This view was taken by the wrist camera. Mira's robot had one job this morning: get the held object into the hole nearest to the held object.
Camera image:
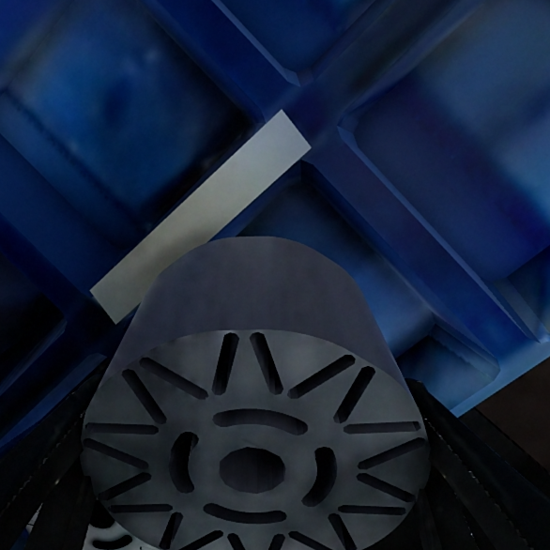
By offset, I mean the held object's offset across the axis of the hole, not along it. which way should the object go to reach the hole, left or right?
right
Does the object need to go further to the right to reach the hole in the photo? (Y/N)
Y
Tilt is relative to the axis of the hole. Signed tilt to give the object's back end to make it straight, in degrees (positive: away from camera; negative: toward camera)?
-11°
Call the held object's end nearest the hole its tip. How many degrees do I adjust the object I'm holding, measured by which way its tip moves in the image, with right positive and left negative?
5°
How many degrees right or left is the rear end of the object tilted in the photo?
5° right.
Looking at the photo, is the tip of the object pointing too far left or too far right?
It's pointing too far left.
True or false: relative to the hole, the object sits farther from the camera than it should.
False
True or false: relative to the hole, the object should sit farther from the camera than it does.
True
